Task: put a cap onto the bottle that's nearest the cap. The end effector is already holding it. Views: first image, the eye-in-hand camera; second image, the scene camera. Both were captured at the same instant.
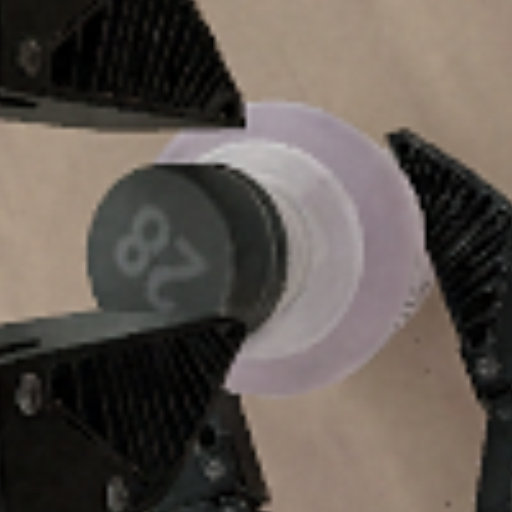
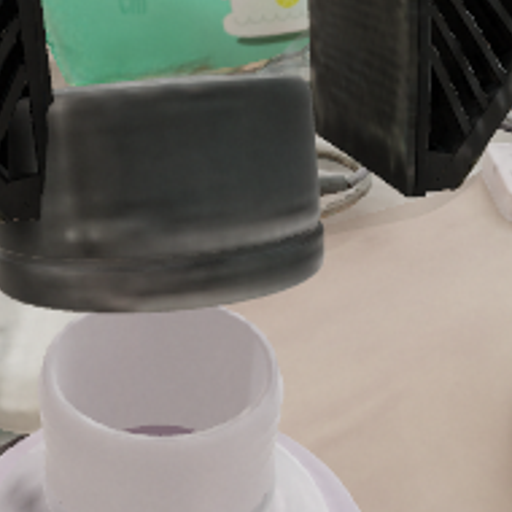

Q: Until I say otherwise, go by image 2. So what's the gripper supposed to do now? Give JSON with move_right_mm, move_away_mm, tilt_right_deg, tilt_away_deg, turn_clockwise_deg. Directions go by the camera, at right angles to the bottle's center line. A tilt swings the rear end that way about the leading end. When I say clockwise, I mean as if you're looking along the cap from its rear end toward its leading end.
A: {"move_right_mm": 0.1, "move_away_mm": -0.6, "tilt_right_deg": 4, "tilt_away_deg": -19, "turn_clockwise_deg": 0}
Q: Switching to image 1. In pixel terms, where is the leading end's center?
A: [212, 254]
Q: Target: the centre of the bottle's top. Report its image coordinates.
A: [228, 253]
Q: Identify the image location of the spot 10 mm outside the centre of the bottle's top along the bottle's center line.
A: [216, 254]
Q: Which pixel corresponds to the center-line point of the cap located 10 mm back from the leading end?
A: [179, 256]
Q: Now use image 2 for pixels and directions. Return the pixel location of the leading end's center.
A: [159, 266]
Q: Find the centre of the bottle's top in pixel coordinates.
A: [160, 361]
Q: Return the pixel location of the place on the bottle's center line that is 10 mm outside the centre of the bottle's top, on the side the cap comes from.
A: [160, 279]
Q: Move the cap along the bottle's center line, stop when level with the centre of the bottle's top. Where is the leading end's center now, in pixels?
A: [159, 357]
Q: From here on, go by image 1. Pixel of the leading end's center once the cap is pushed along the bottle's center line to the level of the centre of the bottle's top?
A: [225, 253]
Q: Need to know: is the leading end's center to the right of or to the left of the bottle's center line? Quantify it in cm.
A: 0.06 cm left
